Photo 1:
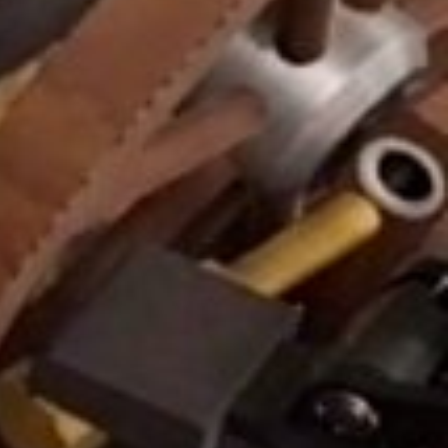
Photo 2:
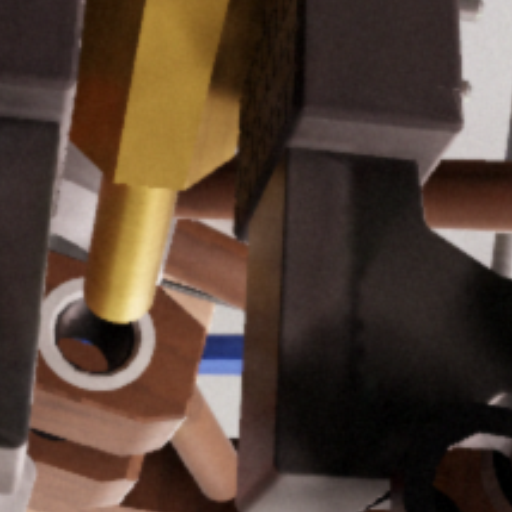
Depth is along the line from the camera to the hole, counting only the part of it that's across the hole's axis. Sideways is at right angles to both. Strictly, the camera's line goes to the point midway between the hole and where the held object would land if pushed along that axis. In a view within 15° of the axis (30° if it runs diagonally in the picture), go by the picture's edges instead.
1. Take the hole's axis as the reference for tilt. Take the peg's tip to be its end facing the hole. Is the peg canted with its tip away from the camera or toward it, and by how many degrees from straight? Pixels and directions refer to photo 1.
Tip toward the camera, 8°

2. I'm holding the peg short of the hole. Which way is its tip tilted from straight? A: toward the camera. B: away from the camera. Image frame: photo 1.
A

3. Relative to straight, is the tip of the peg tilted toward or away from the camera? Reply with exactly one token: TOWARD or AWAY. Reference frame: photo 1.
TOWARD
